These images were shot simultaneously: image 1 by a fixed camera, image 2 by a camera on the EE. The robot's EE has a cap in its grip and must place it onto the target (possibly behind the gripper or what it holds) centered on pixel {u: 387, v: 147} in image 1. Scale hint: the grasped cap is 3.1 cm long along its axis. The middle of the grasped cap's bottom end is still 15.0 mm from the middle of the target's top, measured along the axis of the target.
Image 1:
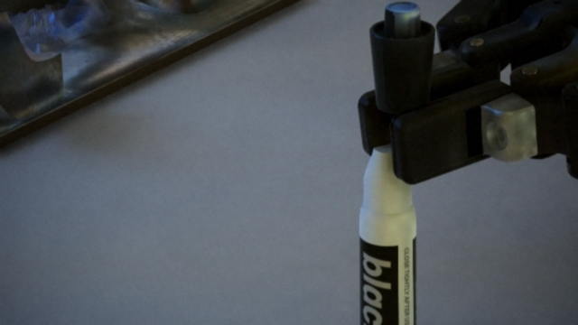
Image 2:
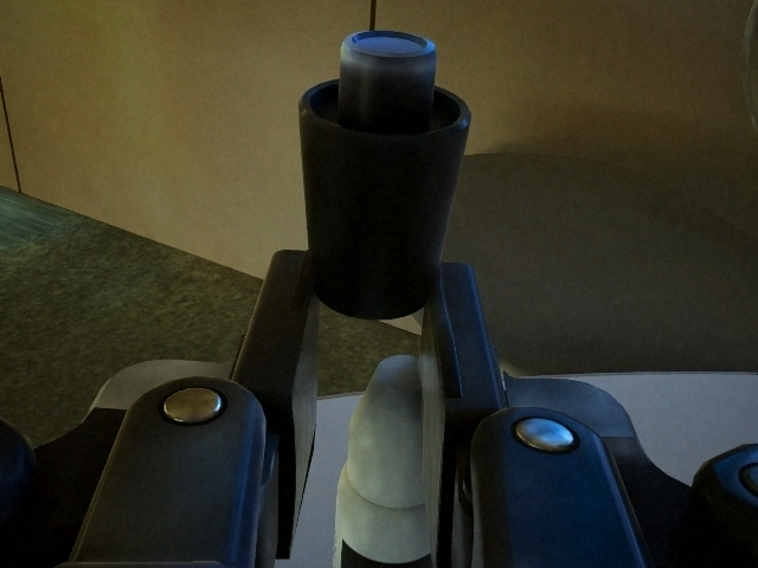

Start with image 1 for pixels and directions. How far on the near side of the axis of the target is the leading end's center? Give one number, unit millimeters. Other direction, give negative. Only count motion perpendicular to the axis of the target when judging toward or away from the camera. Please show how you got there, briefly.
Image 1: leading end at (402, 105), target at (387, 147)
Image 2: leading end at (372, 286), target at (405, 372)
Let g be the gap along the axis, d the offset away from image 1's camera, and s the offset to the right in image 1
s ≈ 4.5 mm
In image 1 it looks 12.4 mm out along the axis: 0.92 g + 0.4 d = 12.4
In image 2 it looks -5.1 mm across the axis (right is positive): 0.9 d - 0.44 s = -5.1
Solving: g = 15.0 mm, d = -3.5 mm
Answer: 3.5
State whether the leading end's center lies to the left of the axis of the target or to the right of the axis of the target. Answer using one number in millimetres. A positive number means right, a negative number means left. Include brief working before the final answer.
Leading end at (402, 105), target at (387, 147)
Gap along the axis ≈ 15.0 mm
Pushed straight on, it lands at (402, 152)
Its miss has a component of 15.3 px right
Scale that way ≈ 3.37 px/mm
Offset = 15.3 / 3.37 = 4.5 mm
Answer: 4.5
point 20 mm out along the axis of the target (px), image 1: (387, 85)
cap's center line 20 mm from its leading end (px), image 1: (402, 41)
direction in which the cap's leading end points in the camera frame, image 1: [0.03, 0.92, 0.40]
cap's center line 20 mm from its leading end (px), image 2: (383, 135)
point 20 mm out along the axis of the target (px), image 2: (417, 245)
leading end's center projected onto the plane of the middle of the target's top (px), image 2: (366, 380)
